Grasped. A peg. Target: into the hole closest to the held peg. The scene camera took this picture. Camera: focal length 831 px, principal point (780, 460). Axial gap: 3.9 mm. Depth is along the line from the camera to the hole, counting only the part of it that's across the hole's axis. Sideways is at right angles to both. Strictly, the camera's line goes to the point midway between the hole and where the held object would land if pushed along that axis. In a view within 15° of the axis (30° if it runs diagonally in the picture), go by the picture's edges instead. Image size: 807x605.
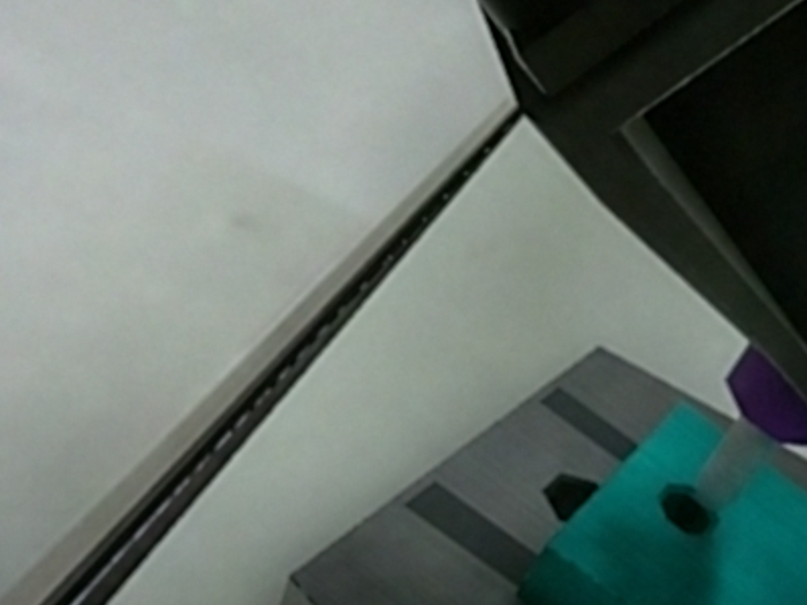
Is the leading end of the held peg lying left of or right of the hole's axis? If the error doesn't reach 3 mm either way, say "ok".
ok
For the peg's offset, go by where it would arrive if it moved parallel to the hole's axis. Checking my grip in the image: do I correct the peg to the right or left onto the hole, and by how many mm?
Left, 1.8 mm
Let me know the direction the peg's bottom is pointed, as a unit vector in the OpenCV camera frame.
[-0.51, 0.66, 0.56]
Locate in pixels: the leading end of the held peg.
(708, 500)
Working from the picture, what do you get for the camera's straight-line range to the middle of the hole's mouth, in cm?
14.7 cm
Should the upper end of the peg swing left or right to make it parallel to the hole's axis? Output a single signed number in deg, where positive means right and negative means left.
0
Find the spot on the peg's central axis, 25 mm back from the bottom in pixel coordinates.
(782, 399)
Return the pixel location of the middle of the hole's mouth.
(689, 508)
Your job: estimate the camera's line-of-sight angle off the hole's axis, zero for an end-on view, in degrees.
50 deg
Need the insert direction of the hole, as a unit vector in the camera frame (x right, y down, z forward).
[-0.52, 0.65, 0.55]
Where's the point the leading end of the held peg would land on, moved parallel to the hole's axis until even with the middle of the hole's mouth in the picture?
(698, 514)
